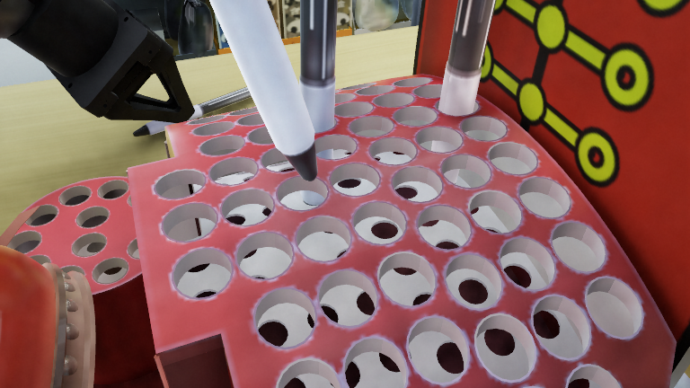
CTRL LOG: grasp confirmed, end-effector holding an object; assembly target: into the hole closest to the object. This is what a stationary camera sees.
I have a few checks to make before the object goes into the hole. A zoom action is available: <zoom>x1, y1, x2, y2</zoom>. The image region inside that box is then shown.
<zoom>210, 80, 400, 270</zoom>
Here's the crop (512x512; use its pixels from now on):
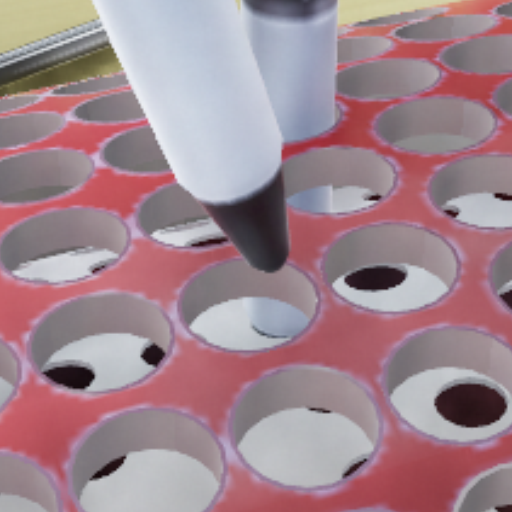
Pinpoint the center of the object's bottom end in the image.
(273, 264)
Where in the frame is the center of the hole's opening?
(250, 303)
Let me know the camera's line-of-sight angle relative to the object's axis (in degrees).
51
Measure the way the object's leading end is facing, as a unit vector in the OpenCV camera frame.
[0.26, 0.70, 0.66]
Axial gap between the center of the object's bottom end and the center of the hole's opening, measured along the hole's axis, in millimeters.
3.1 mm
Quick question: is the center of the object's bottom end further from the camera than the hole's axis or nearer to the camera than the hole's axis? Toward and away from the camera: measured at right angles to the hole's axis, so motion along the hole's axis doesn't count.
Further
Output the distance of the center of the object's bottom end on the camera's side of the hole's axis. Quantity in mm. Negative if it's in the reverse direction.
-2.0
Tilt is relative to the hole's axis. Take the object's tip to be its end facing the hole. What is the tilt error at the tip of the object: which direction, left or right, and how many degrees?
Right, 16°
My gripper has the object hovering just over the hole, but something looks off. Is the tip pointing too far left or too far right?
Too far right.
